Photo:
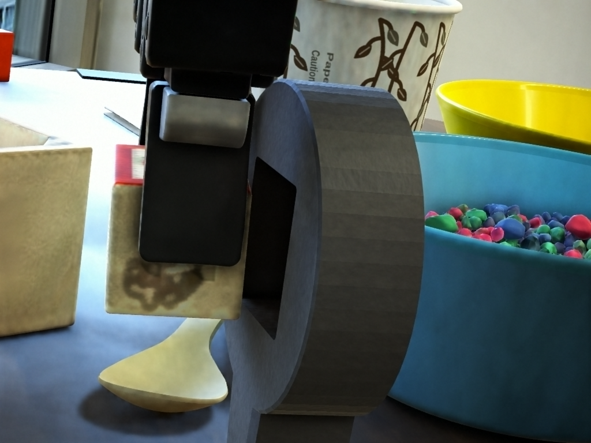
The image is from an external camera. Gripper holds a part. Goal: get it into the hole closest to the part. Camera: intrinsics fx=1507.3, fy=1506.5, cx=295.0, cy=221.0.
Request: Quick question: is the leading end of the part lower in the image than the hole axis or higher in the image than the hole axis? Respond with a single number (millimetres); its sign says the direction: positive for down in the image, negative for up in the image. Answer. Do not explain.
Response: -2.2

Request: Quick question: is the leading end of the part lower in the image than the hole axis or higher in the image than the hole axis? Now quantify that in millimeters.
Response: 2.2 mm higher

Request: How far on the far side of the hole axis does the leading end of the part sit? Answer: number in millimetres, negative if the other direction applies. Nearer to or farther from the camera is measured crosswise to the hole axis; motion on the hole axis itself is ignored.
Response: 4.7

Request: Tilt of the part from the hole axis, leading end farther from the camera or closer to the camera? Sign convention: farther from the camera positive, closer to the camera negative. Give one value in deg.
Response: -9.9

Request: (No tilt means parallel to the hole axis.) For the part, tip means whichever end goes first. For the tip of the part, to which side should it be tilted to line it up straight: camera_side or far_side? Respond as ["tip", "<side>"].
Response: ["tip", "far_side"]

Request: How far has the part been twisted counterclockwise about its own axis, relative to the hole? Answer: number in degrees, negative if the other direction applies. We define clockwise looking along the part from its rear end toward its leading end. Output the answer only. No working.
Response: -6.7

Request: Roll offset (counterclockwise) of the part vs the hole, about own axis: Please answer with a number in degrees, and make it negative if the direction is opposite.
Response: -6.7

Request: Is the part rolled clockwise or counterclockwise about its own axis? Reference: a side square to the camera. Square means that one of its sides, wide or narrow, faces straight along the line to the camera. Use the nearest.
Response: Clockwise

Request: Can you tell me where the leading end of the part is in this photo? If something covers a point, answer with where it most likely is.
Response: x=241, y=234

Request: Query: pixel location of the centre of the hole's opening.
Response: x=265, y=245

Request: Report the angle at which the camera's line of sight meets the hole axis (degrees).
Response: 73.5

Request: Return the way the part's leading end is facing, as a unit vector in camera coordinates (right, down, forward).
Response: [0.99, 0.06, 0.13]

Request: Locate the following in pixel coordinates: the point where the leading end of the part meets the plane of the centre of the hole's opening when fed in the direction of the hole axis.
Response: x=260, y=235

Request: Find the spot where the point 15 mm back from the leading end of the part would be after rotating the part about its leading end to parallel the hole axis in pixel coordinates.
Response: x=176, y=229
